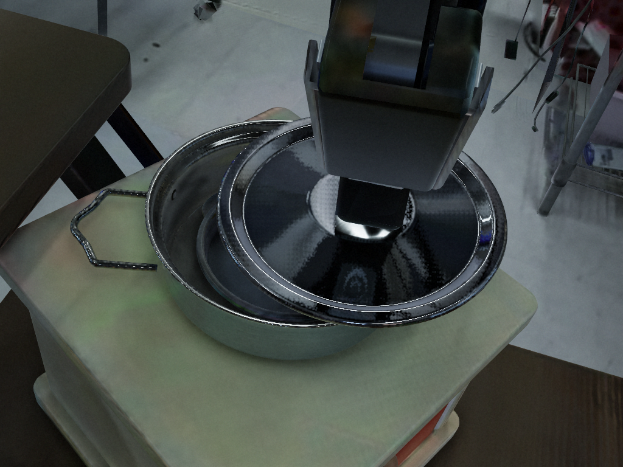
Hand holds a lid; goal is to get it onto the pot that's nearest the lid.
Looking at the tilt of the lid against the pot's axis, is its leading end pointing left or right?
Right
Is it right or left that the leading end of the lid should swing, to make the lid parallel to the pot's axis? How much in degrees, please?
Left, 4.4°
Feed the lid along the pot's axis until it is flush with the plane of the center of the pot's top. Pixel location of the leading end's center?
(358,220)
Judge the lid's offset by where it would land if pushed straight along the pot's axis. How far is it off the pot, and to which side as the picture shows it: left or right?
23.4 mm to the right
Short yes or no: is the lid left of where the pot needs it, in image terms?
No
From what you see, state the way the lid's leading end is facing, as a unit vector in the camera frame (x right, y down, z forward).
[-0.06, 0.67, 0.74]
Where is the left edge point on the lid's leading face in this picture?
(239,190)
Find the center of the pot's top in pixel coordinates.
(292,208)
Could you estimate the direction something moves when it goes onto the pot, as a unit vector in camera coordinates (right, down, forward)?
[-0.14, 0.68, 0.72]
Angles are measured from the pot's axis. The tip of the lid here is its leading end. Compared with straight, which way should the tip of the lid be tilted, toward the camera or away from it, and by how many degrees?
Toward the camera, 2.1°
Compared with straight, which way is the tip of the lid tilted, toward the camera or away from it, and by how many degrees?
Away from the camera, 2.1°
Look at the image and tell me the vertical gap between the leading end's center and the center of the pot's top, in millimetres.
5.1 mm
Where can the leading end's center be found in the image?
(361,210)
